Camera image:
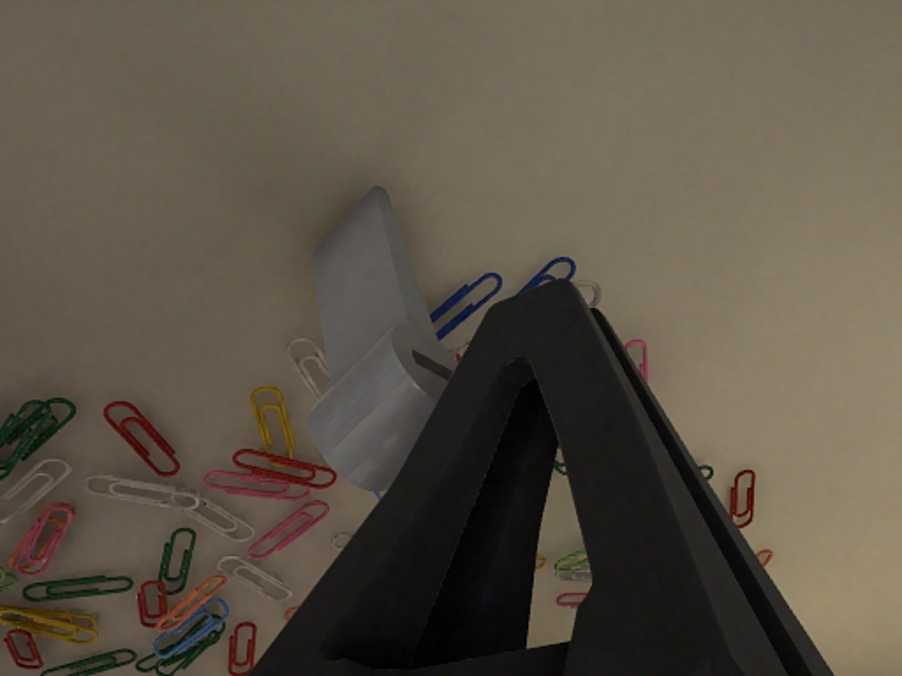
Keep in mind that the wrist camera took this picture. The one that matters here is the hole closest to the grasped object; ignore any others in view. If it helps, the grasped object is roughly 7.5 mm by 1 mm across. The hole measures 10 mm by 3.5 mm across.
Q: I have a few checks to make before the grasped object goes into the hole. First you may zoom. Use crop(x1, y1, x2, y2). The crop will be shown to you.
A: crop(340, 280, 520, 460)
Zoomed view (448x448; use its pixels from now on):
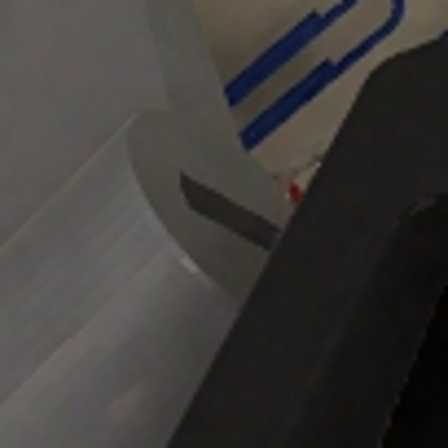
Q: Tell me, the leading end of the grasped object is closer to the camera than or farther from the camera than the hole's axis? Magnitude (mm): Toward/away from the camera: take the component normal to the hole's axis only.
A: farther, 1.8 mm
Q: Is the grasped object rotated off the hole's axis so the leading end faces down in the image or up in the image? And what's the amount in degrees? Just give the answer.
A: up, 12°
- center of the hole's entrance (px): (237, 218)
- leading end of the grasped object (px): (283, 219)
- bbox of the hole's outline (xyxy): [179, 173, 292, 262]
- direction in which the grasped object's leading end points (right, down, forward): [-0.80, 0.48, 0.36]
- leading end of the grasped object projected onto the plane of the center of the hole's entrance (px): (267, 234)
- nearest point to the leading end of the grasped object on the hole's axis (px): (252, 203)
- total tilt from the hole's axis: 12°
